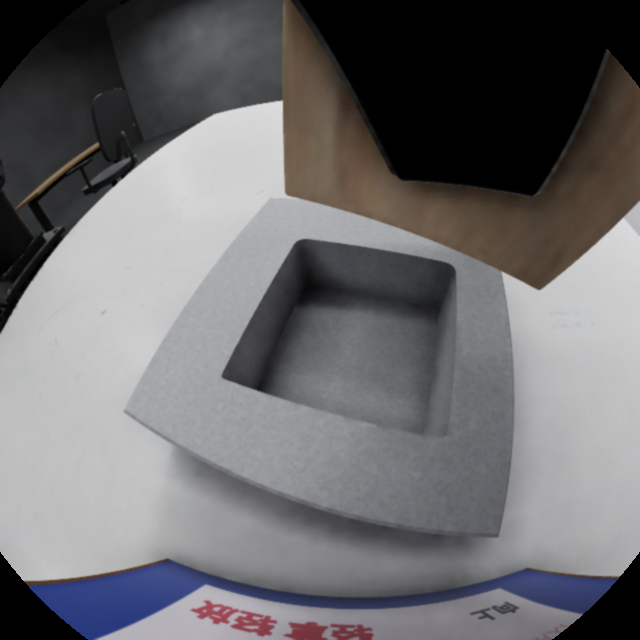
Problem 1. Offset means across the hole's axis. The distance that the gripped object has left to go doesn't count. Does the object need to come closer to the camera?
Yes.
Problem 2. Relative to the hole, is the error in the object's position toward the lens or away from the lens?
Away from the lens
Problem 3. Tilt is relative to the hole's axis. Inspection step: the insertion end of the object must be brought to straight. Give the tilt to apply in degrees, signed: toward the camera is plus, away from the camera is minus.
10°
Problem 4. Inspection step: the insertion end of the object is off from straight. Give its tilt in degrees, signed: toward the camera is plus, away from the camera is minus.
-10°
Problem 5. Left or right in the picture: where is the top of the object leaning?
Right
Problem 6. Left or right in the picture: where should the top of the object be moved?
Left
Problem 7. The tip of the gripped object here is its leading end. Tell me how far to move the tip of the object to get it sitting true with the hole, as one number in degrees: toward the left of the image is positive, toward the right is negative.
-12°
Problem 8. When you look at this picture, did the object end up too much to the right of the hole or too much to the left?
right
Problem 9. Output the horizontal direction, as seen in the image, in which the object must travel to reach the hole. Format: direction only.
left
